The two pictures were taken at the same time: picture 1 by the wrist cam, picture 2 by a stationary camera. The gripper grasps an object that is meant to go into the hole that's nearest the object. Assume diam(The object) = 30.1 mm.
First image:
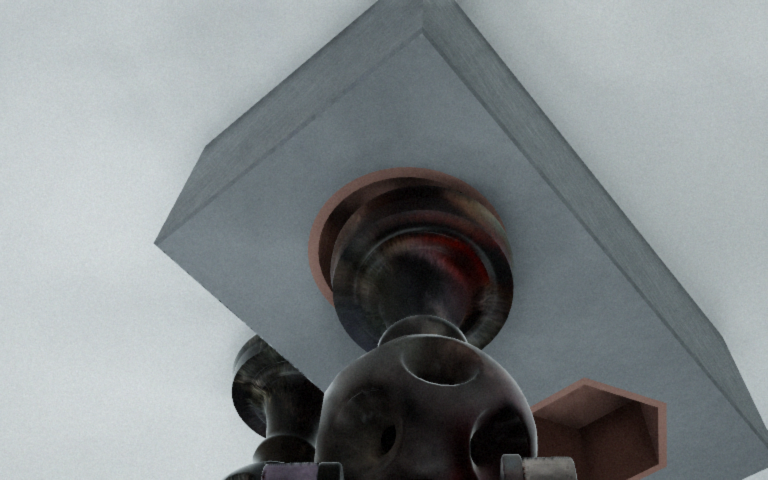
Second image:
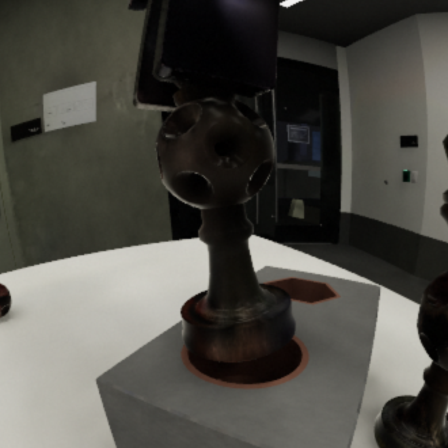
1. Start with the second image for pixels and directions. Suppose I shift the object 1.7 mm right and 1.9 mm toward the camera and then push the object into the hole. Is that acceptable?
No. Tilt the object's tail end 7 degrees right, pivoting on its leading end. Then make that move, and push it straight in.
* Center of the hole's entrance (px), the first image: [408, 257]
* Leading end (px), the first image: [421, 267]
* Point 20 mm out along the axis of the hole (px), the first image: [405, 329]
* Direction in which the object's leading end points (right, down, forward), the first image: [0.03, -0.42, 0.91]
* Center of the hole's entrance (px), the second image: [245, 349]
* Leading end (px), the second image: [239, 332]
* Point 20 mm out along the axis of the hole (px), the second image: [246, 278]
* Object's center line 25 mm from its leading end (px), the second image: [226, 240]
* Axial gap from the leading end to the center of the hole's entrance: 4.2 mm
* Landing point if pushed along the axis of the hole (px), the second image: [239, 346]
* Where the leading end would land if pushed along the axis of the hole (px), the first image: [422, 253]
